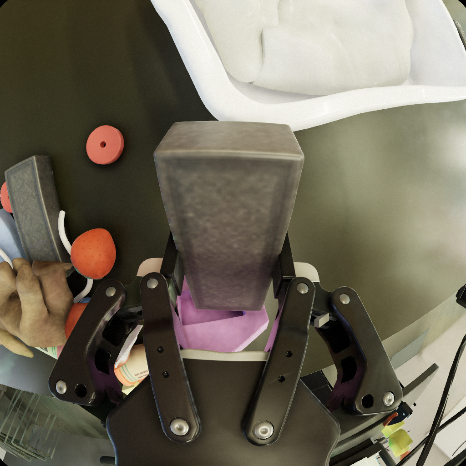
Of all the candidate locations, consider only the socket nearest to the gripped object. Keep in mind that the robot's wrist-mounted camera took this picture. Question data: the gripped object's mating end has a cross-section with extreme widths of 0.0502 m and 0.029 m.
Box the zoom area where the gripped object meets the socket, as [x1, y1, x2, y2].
[70, 130, 350, 410]
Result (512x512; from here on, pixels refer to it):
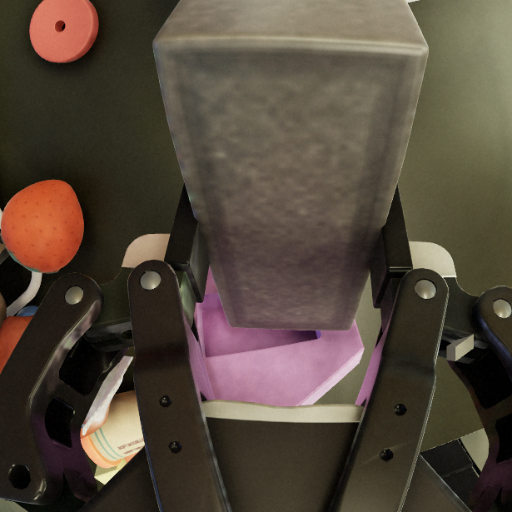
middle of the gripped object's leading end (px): x=290, y=299
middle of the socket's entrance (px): x=255, y=317
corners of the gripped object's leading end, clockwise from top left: x=235, y=268, x=348, y=271, x=351, y=332, x=228, y=328
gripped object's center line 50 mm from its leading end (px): x=291, y=230
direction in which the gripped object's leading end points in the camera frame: [-0.02, 0.67, 0.74]
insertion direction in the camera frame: [0.00, 0.71, 0.70]
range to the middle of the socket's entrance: 18.4 cm
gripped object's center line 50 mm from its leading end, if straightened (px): x=288, y=223
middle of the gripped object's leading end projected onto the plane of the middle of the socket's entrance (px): x=291, y=312
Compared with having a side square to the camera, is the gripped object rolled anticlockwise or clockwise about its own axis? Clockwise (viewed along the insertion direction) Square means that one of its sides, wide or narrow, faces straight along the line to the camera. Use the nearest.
clockwise
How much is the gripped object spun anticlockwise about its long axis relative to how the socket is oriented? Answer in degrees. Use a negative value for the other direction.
-13
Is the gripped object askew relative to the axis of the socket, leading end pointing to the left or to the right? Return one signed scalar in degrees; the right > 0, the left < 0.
0
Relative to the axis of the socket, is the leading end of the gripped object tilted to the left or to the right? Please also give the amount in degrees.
0 deg
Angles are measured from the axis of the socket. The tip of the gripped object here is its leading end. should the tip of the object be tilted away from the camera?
no
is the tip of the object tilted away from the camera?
yes
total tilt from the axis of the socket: 3 deg
